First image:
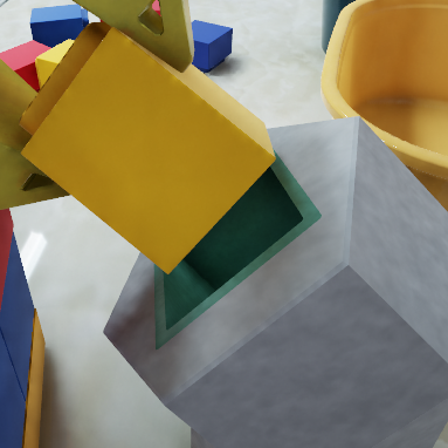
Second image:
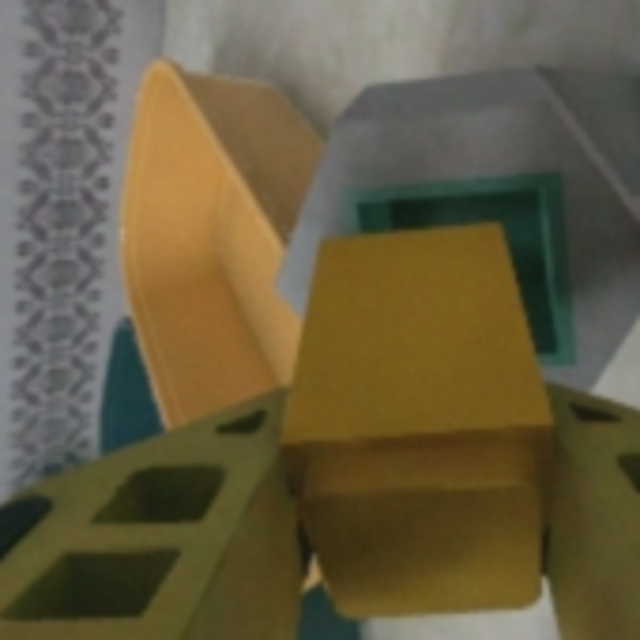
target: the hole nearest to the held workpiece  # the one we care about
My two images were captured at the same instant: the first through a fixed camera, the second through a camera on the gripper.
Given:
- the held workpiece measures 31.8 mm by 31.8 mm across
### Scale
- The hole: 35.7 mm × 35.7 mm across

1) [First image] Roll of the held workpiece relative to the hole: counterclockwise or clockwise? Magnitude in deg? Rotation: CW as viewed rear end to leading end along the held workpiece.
clockwise, 3°
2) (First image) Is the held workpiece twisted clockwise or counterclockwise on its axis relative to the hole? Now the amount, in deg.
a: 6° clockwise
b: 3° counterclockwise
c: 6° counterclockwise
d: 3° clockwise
d
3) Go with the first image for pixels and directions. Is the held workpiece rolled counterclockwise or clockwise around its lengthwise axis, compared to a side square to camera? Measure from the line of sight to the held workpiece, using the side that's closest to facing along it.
clockwise
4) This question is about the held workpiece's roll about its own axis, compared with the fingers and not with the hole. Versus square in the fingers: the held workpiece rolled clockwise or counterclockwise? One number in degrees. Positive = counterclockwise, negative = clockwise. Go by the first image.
5
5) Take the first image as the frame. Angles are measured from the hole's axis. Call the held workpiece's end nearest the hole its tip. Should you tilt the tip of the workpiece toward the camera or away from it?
away
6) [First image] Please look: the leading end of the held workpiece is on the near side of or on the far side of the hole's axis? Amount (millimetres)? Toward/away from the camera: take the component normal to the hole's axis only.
near side, 2.4 mm
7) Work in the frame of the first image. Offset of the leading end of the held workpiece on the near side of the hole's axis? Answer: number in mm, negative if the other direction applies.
2.4
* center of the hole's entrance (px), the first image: [219, 231]
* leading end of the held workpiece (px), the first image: [221, 191]
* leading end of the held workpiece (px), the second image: [418, 299]
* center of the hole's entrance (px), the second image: [459, 279]
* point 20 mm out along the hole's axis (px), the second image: [453, 346]
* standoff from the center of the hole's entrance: 7.3 mm
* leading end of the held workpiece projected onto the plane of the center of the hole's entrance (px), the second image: [422, 277]
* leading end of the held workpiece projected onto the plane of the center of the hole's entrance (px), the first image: [243, 213]
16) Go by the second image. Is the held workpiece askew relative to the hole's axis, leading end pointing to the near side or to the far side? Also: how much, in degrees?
near side, 8°
